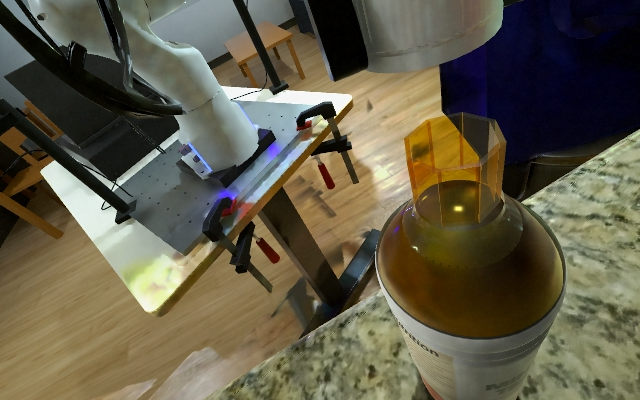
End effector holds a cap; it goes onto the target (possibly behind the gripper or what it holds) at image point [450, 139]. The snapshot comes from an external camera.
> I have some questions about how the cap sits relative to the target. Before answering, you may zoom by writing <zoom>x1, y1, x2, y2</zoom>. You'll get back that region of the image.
<zoom>350, 0, 610, 260</zoom>
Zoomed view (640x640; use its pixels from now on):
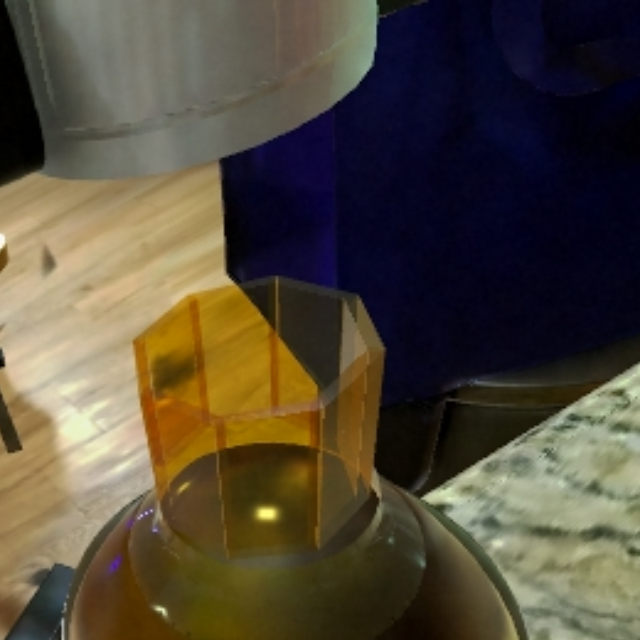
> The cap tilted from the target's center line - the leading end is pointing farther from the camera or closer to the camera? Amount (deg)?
1 degree closer
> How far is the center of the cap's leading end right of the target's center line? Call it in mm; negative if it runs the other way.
-5
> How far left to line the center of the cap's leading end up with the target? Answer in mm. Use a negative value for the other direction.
-5
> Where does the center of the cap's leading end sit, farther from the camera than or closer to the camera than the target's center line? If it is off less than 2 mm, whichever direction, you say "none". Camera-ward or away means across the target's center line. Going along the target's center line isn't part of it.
farther
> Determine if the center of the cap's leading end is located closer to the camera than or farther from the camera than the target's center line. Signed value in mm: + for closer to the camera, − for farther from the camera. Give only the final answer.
-3
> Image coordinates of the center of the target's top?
[247, 344]
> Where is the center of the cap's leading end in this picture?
[175, 91]
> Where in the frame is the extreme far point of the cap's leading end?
[174, 33]
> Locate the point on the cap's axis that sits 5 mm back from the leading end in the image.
[169, 29]
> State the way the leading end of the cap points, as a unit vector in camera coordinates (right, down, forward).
[0.33, 0.67, 0.66]
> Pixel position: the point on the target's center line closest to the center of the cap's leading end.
[234, 89]
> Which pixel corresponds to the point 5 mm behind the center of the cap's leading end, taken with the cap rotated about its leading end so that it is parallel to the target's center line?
[169, 30]
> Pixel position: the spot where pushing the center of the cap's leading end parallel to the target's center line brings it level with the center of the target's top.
[200, 334]
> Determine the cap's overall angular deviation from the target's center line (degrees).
1
